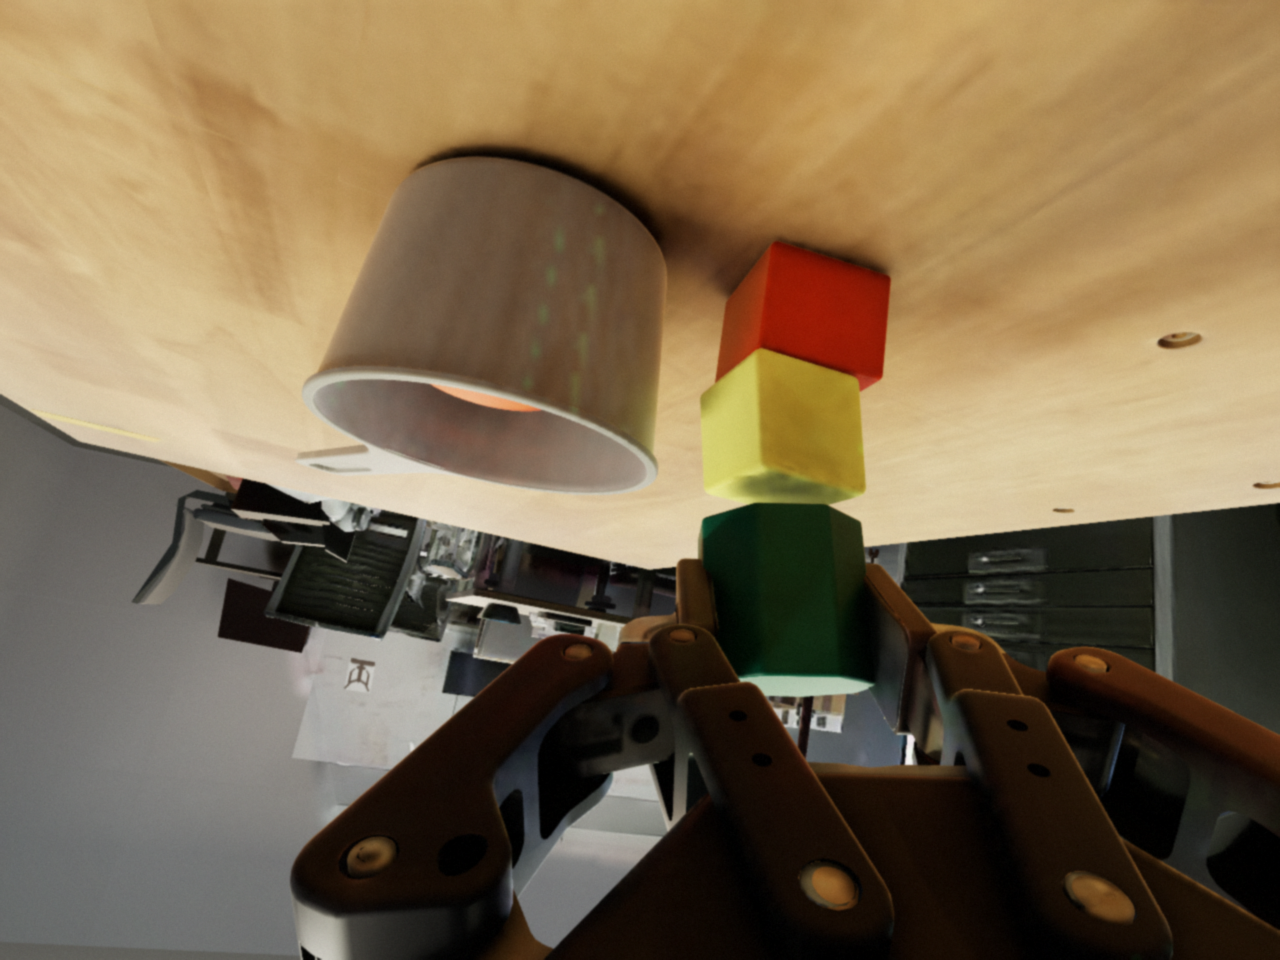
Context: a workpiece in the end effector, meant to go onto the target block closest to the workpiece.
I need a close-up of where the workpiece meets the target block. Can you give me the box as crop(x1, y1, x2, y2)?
crop(640, 340, 1000, 700)
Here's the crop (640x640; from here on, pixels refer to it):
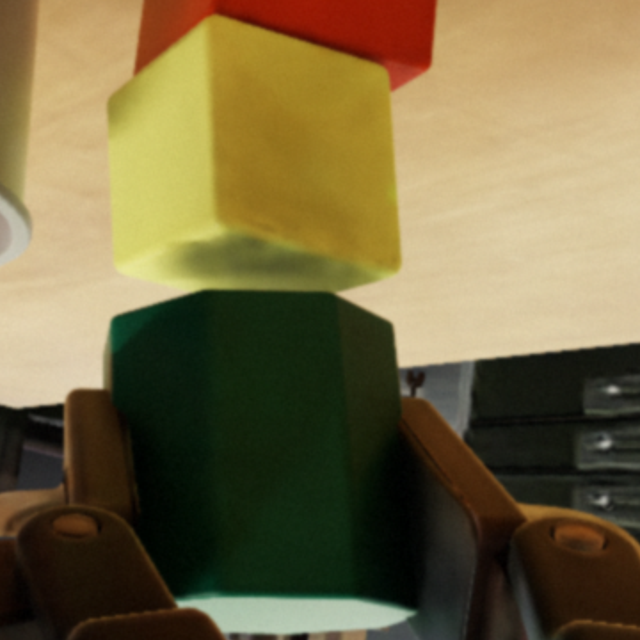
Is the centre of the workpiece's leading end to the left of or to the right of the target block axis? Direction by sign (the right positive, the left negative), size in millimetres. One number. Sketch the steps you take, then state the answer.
Leading end at (241, 337), target block at (247, 277)
Gap along the axis ≈ 8.8 mm
Pushed straight on, it lands at (249, 276)
Its miss has a component of 1.9 px to the right
Scale that way ≈ 7.25 px/mm
Offset = 1.9 / 7.25 = 0.3 mm
So: +0.3
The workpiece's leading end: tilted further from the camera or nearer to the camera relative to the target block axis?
further
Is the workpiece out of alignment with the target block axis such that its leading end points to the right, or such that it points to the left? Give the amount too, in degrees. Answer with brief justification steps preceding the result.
Leading end at (241, 337)
30 mm back along its center line: (254, 557)
If it were straight, that would be at (214, 557)
The difference has a component of 39.3 px to the right
At about 7.84 px/mm, that's 39.3 / 7.84 = 5.0 mm
Its back end leans asin(5.0 / 30) = 10° that way, so its leading end points to the left
So: left, 10°
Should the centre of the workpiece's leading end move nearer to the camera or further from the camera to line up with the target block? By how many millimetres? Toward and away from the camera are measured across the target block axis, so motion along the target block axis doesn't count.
further, 0.7 mm
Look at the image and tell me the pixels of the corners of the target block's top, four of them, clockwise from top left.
(110, 275), (216, 229), (405, 279), (271, 315)
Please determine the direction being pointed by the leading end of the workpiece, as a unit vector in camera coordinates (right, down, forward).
[0.02, -0.92, 0.40]
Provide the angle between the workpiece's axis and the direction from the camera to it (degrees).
71°
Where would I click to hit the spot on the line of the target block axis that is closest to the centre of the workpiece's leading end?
(239, 338)
